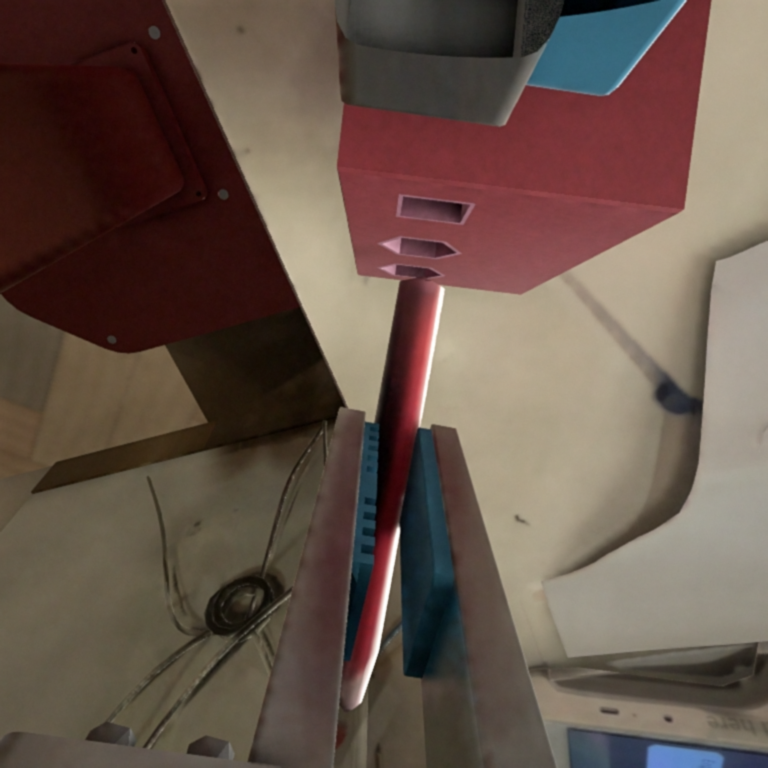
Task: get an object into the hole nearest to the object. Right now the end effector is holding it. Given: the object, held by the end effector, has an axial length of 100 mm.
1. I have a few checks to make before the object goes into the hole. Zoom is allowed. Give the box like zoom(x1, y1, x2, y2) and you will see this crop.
zoom(290, 220, 570, 500)
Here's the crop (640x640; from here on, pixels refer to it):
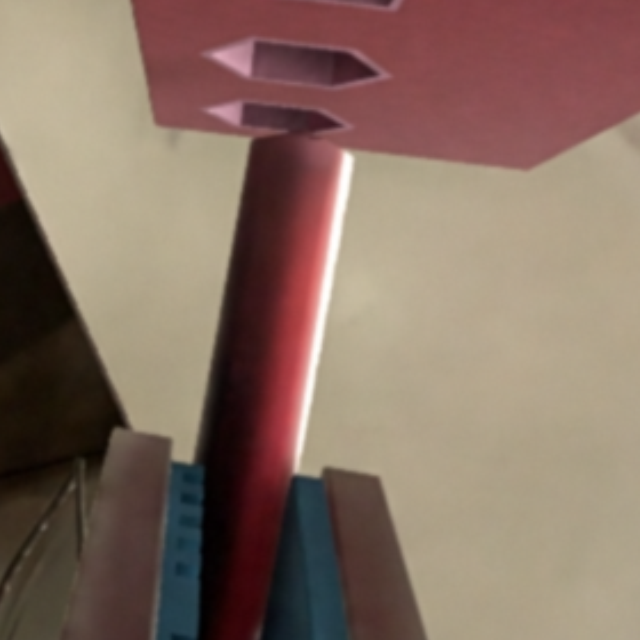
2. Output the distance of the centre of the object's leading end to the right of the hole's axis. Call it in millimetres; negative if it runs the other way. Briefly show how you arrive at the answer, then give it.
Leading end at (305, 128), hole at (296, 65)
Gap along the axis ≈ 4.8 mm
Pushed straight in, it lands at (310, 80)
Its miss has a component of 16.3 px to the right
Scale that way ≈ 10.29 px/mm
Offset = 16.3 / 10.29 = 1.6 mm
=> +1.6
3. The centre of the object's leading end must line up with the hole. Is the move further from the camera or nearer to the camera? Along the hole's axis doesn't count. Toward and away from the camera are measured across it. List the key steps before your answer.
Leading end at (305, 128), hole at (296, 65)
Gap along the axis ≈ 4.8 mm
Pushed straight in, it lands at (310, 80)
Its miss has a component of 14.0 px further from the camera
Scale that way ≈ 2.35 px/mm
Offset = 14.0 / 2.35 = 6.0 mm
=> Nearer
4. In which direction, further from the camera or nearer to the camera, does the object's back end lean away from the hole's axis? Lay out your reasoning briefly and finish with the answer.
Leading end at (305, 128)
50 mm back along its center line: (217, 623)
If it were straight, that would be at (246, 623)
The difference has a component of 5.2 px nearer to the camera
At about 2.26 px/mm, that's 5.2 / 2.26 = 2.3 mm
Its back end leans asin(2.3 / 50) = 3° that way, so its leading end points further from the camera
=> Nearer
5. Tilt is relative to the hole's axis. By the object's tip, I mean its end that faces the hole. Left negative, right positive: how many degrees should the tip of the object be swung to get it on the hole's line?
-3°
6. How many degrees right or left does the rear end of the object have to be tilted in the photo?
3° right.
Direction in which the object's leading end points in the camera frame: [0.18, -0.98, 0.02]
